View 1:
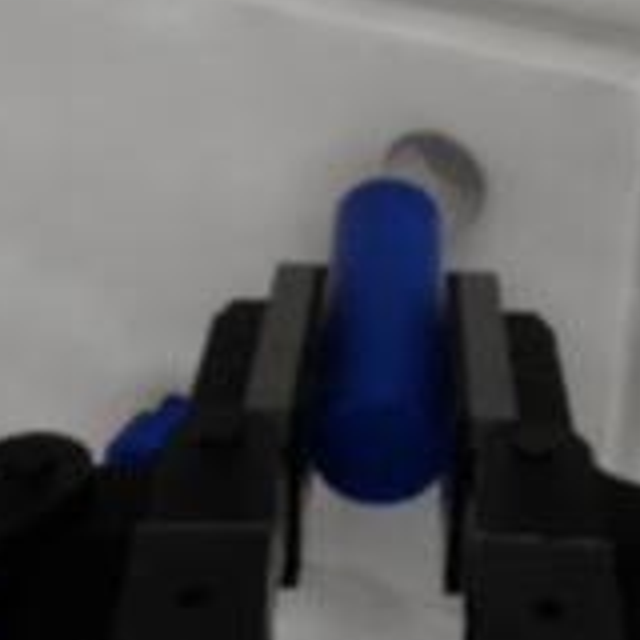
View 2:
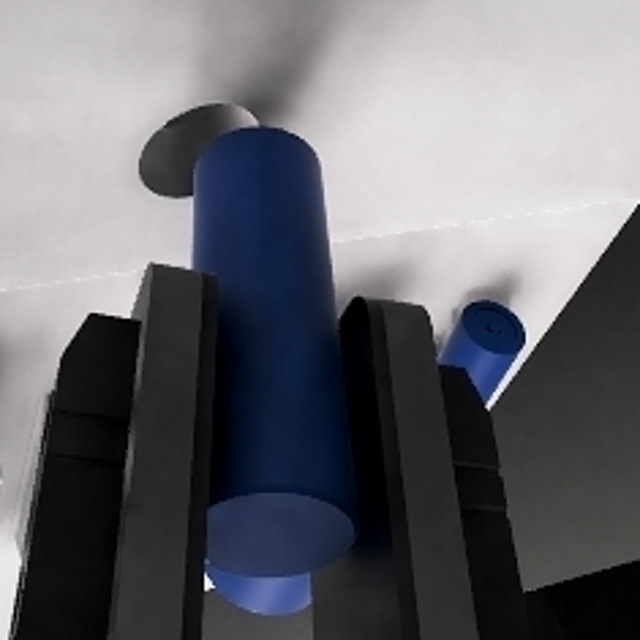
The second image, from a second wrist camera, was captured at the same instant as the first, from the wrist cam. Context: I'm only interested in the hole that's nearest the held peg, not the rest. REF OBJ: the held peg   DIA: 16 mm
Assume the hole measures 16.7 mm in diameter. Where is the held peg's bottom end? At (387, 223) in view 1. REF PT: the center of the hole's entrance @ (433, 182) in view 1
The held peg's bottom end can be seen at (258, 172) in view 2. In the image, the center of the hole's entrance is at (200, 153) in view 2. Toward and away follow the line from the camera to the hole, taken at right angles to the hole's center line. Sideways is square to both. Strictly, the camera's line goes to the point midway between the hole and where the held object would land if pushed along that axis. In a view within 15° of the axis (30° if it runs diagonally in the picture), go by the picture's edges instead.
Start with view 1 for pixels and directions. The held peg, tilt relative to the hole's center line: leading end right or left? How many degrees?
19.7 degrees left
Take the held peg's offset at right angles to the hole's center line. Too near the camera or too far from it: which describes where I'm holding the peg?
Too far from it.
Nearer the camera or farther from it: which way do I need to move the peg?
Nearer the camera.
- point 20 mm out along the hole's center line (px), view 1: (380, 249)
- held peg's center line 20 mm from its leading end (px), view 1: (384, 305)
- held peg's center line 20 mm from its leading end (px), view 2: (262, 292)
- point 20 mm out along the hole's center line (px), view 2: (259, 267)
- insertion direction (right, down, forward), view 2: [-0.37, -0.68, 0.63]
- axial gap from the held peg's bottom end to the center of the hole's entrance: 8.0 mm
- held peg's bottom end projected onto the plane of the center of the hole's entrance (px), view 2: (234, 130)
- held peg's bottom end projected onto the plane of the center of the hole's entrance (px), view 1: (407, 197)
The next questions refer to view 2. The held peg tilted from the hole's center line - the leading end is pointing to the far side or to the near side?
far side
